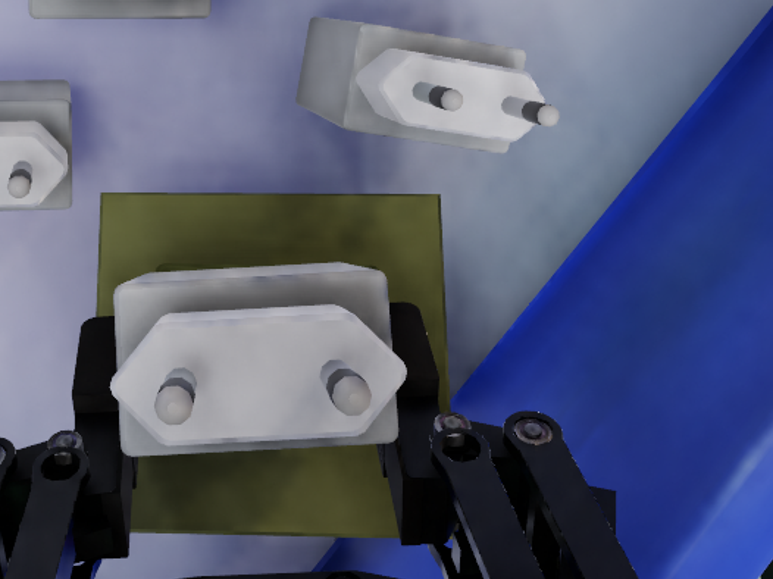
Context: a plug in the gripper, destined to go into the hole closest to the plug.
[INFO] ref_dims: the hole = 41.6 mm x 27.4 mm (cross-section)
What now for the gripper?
Tilt the plug's rear end 9° toward the top of the picture, pivoting on its leading end. Turn it 4° clockwise, as seen from its rear end. Move the plug 4 mm right. Then slide it straight in.

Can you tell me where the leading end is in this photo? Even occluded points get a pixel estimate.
(247, 332)

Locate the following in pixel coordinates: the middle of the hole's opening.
(267, 340)

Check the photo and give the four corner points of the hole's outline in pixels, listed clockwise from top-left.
(155, 263), (380, 265), (385, 420), (151, 416)

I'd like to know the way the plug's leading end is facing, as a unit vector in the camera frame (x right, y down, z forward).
[0.03, 0.13, 0.99]

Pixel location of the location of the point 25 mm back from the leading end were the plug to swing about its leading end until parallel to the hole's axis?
(247, 321)

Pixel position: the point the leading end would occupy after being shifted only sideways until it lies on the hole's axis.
(268, 337)

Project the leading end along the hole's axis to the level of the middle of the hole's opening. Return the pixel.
(248, 334)
